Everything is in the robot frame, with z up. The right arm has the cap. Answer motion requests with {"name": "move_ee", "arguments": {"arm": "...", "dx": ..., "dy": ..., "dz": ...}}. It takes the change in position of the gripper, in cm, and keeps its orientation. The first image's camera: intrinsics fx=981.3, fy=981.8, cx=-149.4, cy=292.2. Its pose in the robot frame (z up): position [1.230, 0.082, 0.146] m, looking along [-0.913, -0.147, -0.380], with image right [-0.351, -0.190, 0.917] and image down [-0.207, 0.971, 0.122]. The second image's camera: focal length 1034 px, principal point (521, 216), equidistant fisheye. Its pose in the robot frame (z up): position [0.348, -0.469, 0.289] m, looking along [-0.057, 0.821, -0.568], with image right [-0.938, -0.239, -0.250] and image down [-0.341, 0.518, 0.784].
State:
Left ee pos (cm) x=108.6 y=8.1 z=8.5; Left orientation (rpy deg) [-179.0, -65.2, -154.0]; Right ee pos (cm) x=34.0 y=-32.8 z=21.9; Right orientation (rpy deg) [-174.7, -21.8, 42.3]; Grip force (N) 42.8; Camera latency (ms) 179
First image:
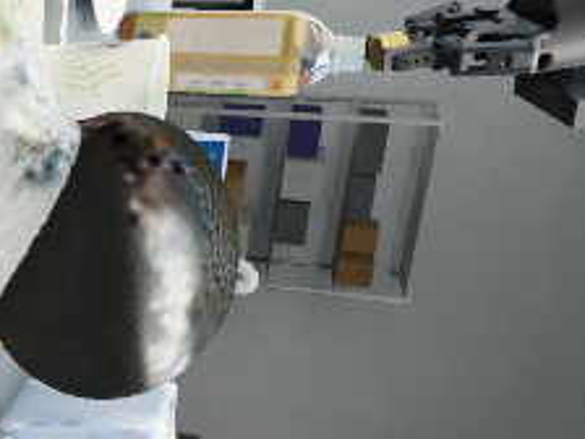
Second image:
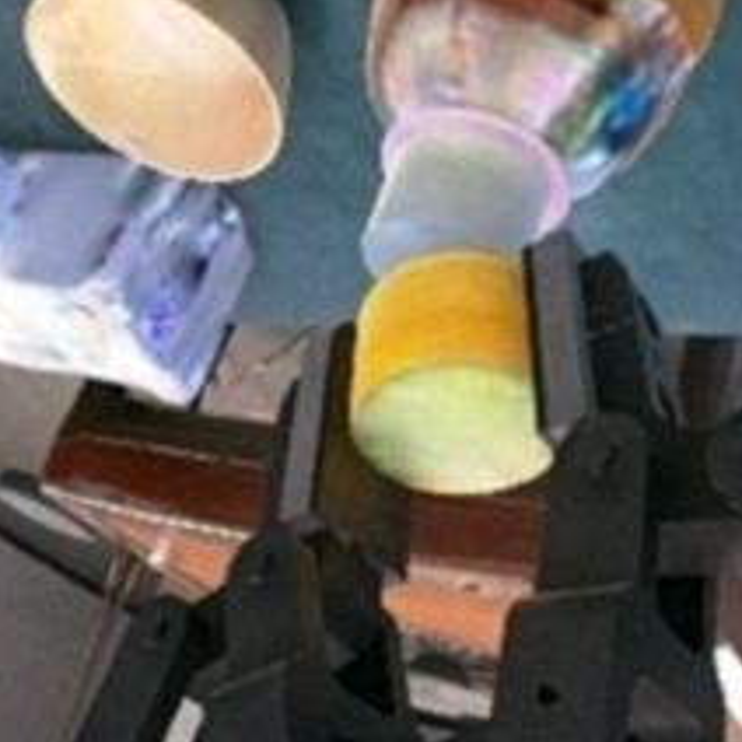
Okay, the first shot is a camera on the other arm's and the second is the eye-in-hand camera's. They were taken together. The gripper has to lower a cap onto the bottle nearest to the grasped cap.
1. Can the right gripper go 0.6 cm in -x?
{"name": "move_ee", "arguments": {"arm": "right", "dx": -0.6, "dy": 0.0, "dz": 0.0}}
